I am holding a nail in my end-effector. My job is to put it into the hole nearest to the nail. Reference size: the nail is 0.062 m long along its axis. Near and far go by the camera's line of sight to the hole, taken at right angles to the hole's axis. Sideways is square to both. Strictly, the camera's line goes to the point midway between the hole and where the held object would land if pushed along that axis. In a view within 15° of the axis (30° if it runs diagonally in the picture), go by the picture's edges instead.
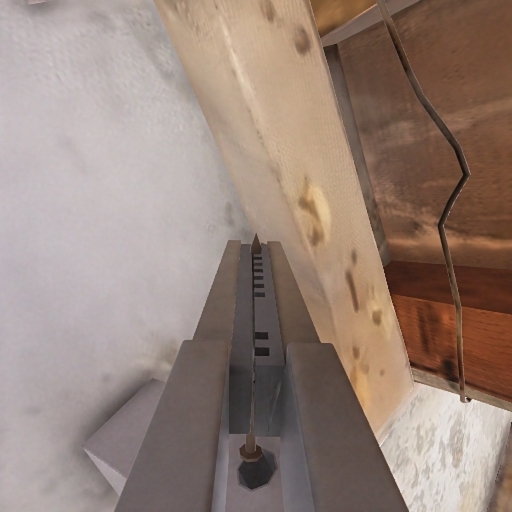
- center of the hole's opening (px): [256, 468]
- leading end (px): [250, 453]
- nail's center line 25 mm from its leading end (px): [252, 370]
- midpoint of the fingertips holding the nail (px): [253, 262]
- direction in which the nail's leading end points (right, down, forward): [-0.03, 0.99, 0.17]
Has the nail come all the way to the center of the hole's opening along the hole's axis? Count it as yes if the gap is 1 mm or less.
no
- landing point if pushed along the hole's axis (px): [258, 468]
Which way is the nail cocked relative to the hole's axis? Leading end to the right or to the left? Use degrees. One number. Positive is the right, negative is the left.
-25
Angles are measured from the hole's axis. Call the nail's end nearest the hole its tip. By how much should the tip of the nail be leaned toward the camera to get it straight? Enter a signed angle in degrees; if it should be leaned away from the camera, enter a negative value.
-2°
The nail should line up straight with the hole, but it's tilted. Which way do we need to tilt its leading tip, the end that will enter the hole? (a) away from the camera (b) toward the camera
a
